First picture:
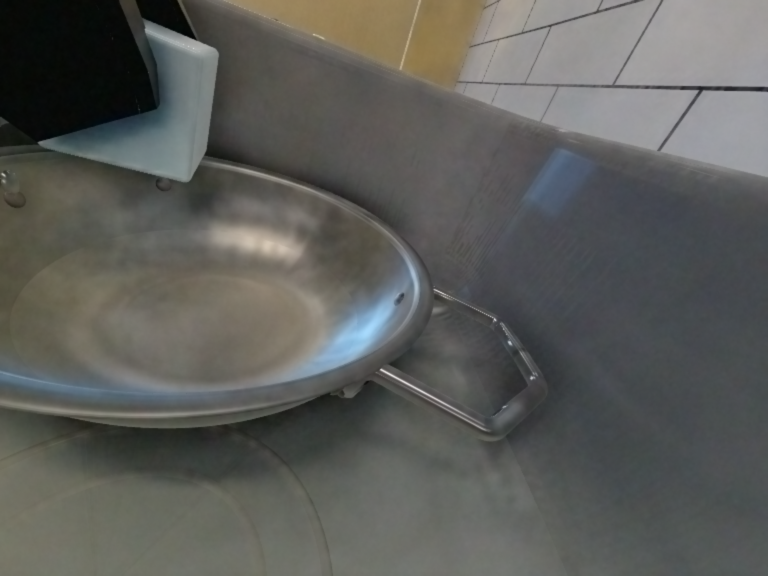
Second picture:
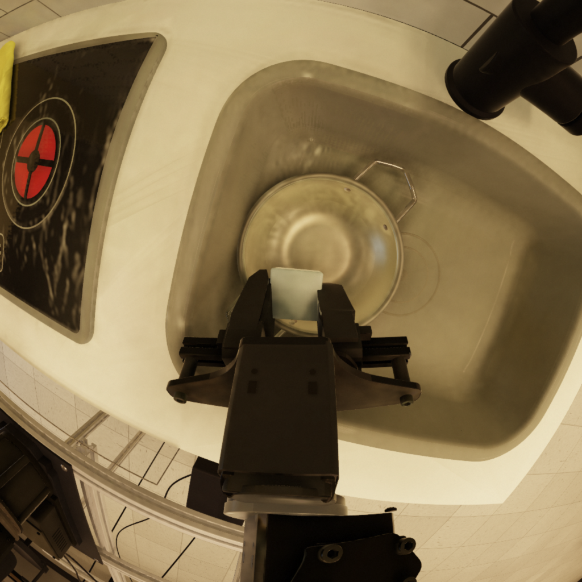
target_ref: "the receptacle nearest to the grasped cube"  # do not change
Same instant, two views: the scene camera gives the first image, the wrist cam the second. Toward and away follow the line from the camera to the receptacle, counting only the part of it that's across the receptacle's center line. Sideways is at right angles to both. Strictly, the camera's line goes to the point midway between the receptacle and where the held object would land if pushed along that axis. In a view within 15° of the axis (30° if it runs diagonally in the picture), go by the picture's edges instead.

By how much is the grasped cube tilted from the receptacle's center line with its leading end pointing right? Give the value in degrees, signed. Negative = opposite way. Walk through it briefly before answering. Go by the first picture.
Leading end at [137, 151]
10 mm back along its center line: [137, 101]
If it were straight, that would be at [134, 99]
The difference has a component of 4.0 px right
At about 6.44 px/mm, that's 4.0 / 6.44 = 0.6 mm
Its tail end leans asin(0.6 / 10) = 3° that way, so its leading end points left
So: -3
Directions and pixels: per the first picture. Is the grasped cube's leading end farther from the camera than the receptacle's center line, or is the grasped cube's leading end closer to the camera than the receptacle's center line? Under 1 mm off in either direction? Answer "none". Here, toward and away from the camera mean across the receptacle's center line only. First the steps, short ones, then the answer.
Leading end at [137, 151], receptacle at [227, 222]
Gap along the axis ≈ 8.1 mm
Pushed straight in, it lands at [140, 187]
Its miss has a component of 25.4 px farther from the camera
Scale that way ≈ 1.78 px/mm
Offset = 25.4 / 1.78 = 14.3 mm
So: farther
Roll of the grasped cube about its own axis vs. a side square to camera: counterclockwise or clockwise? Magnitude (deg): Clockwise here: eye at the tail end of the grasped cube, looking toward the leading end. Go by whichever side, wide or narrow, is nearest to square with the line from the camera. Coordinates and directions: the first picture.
13 degrees clockwise
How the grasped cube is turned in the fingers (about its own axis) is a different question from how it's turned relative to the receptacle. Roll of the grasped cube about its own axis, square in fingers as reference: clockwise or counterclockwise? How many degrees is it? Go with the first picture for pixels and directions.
5 degrees clockwise
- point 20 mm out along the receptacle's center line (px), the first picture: [233, 128]
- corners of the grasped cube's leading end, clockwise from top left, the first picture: [32, 147], [88, 119], [206, 153], [192, 186]
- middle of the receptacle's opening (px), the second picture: [320, 256]
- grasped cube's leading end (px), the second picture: [297, 289]
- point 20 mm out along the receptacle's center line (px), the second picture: [321, 259]
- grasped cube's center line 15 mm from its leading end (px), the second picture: [296, 292]
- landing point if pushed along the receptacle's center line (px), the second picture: [298, 287]
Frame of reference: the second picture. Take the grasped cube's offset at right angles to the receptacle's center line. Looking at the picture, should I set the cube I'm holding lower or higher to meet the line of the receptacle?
higher
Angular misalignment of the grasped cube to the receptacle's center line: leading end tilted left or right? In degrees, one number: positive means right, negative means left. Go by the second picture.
-1
